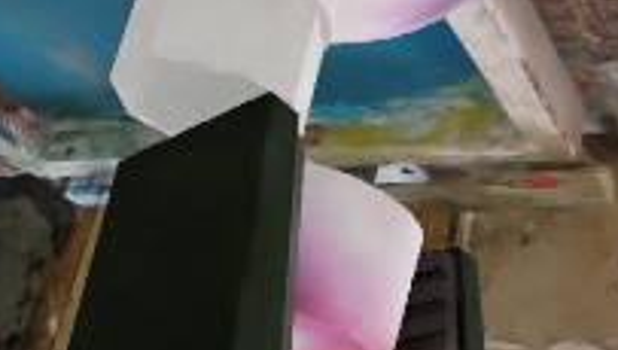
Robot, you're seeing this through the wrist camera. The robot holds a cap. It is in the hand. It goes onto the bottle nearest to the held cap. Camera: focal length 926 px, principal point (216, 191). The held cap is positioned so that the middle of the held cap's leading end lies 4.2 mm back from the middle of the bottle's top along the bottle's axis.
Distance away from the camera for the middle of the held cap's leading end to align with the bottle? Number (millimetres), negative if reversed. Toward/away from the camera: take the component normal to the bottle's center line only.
-11.0
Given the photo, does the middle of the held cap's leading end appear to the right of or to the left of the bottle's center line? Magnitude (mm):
right, 15.1 mm
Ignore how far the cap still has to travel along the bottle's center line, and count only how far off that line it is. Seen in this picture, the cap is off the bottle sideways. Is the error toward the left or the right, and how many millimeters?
Toward the right, 15.1 mm
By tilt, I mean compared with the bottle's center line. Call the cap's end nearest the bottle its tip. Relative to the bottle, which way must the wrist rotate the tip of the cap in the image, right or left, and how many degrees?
Left, 5 degrees
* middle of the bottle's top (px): (206, 110)
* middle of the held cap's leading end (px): (314, 210)
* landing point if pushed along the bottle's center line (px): (321, 178)
